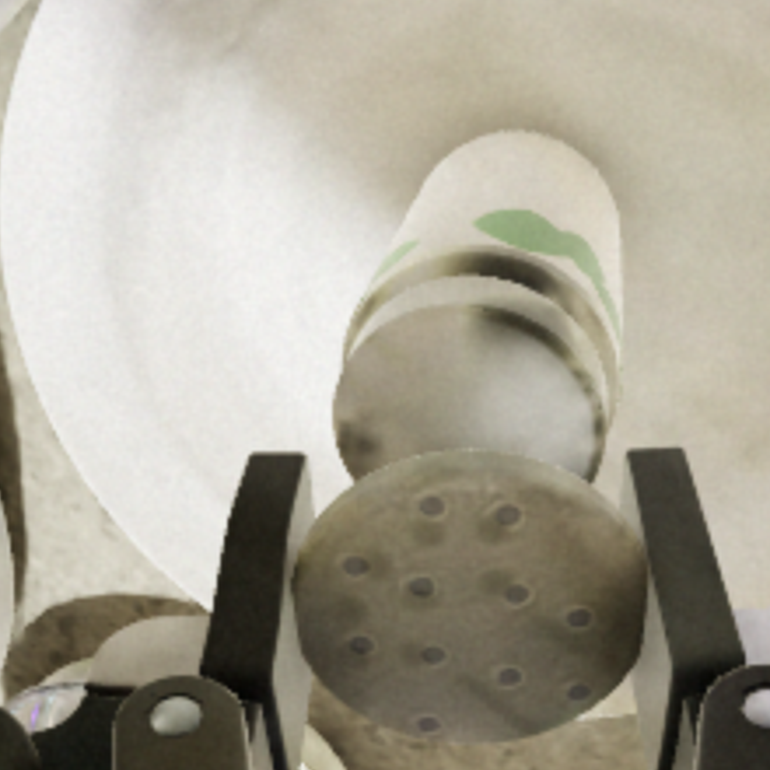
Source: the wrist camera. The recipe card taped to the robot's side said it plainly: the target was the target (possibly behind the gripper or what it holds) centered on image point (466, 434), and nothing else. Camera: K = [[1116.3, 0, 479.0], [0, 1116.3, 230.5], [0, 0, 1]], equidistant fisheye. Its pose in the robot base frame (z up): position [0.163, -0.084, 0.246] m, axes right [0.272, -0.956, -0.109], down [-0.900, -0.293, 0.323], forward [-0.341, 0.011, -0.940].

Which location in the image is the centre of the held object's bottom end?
[471, 595]
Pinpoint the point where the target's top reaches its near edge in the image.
[492, 309]
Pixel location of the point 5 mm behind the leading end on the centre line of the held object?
[471, 624]
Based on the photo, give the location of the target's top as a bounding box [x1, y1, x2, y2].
[329, 307, 605, 547]
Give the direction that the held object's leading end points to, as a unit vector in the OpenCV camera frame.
[-0.01, -0.34, 0.94]
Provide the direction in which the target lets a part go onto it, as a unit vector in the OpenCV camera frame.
[0.11, -0.32, 0.94]
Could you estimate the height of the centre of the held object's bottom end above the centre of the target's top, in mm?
44.3
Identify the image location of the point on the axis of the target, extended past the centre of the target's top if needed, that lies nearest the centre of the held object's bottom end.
[418, 624]
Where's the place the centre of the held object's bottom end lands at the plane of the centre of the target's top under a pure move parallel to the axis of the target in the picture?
[506, 408]
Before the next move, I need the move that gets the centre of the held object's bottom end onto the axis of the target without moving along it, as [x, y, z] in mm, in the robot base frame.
[-6.1, 4.4, 0.0]
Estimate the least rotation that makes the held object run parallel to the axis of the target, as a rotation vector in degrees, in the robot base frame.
[-7, -1, 0]
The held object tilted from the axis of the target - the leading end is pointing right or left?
Left
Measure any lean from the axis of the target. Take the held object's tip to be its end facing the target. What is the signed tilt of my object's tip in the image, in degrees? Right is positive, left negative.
-7°
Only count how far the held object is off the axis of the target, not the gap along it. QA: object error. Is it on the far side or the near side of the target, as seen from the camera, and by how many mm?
Near side, 5.7 mm
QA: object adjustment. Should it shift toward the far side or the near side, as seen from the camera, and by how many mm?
Far side, 5.7 mm
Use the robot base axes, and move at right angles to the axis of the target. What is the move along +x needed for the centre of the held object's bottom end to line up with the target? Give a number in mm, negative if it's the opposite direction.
-6.1
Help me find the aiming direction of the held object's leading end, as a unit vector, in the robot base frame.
[-0.02, 0.12, -0.99]
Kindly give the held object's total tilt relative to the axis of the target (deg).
7
